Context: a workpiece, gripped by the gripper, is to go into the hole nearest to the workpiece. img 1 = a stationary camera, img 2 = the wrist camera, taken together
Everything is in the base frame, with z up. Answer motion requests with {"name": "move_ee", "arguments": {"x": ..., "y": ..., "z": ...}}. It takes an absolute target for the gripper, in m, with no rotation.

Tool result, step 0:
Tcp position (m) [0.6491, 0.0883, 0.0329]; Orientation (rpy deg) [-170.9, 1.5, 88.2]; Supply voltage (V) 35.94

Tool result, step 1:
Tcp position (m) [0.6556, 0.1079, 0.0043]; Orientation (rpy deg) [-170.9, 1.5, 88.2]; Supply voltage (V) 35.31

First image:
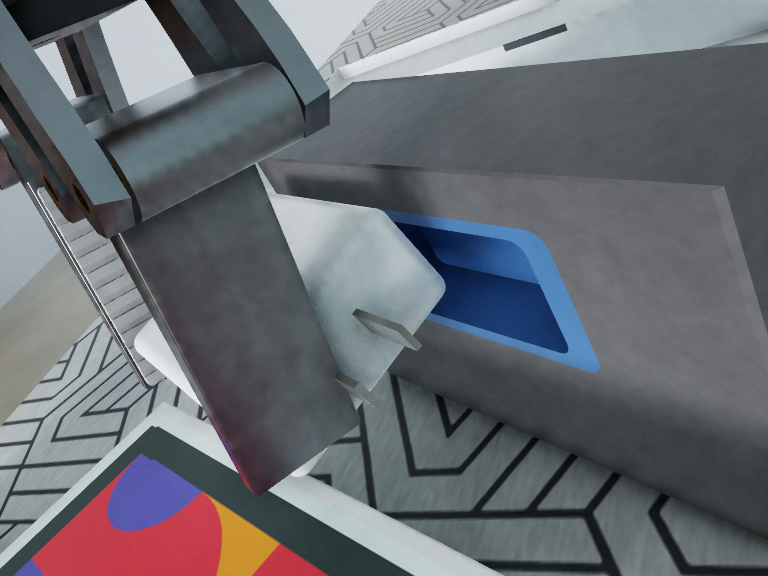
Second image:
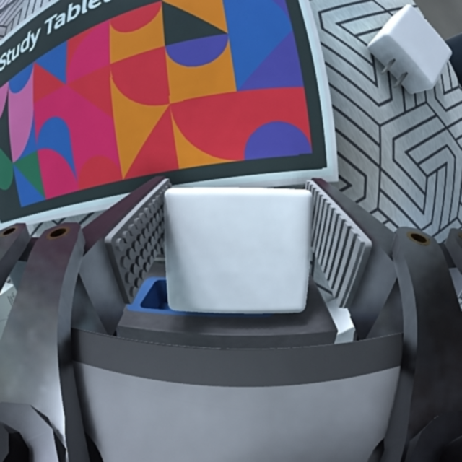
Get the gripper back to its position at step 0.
{"name": "move_ee", "arguments": {"x": 0.6491, "y": 0.0883, "z": 0.0329}}
